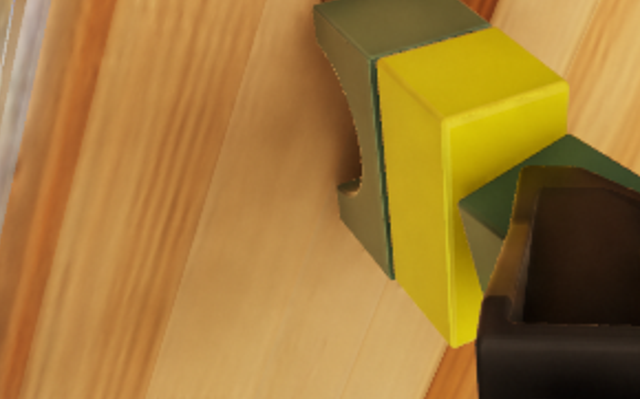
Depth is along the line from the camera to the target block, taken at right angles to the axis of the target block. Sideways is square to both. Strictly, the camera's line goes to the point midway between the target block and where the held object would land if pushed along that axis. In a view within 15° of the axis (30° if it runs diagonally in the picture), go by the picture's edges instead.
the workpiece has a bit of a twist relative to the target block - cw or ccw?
ccw
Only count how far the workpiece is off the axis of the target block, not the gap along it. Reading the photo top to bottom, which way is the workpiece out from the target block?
Toward the top
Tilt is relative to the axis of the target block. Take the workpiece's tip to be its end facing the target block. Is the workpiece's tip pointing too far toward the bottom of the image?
Yes
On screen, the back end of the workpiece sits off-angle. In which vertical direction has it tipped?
Up
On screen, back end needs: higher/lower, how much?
Lower, 6°
